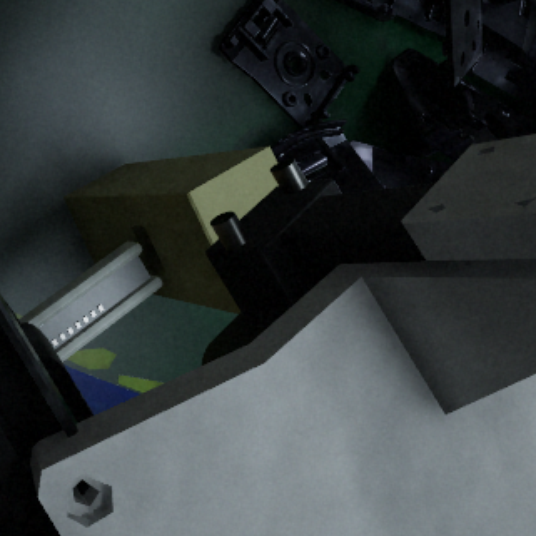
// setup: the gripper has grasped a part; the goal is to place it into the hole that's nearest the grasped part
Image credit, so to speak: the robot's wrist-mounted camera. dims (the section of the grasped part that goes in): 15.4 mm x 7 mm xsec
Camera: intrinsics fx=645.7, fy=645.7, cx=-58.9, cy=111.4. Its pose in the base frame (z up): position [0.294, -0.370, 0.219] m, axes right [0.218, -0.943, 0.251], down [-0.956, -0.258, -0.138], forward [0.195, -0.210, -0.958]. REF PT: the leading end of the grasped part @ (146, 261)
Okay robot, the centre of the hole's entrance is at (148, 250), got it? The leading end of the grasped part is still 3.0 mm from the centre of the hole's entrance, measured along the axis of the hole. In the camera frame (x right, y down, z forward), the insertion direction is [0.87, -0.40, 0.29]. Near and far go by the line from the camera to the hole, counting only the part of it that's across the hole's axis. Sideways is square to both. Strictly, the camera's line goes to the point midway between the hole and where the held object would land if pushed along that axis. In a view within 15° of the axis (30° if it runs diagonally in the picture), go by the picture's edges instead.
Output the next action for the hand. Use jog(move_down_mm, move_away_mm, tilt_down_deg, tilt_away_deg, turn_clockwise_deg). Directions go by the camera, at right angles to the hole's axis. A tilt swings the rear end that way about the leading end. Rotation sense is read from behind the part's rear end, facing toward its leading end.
jog(-2.6, 0.6, -5, -3, 0)
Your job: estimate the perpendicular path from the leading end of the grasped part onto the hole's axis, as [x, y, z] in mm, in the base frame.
[1.7, 1.4, -1.4]
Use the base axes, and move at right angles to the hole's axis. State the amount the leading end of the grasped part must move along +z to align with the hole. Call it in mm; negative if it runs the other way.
-1.4
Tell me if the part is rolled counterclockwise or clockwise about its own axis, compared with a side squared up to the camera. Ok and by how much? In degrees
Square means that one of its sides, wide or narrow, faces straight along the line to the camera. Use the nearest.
21 degrees clockwise
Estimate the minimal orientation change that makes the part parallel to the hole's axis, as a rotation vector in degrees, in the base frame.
[1, 1, -6]
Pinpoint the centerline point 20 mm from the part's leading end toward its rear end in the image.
(95, 299)
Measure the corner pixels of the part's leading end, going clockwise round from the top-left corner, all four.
(127, 239), (139, 240), (166, 285), (153, 282)
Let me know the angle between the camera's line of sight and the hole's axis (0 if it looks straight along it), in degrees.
63
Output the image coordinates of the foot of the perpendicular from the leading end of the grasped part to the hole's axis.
(140, 254)
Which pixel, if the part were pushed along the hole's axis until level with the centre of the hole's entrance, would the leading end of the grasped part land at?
(154, 257)
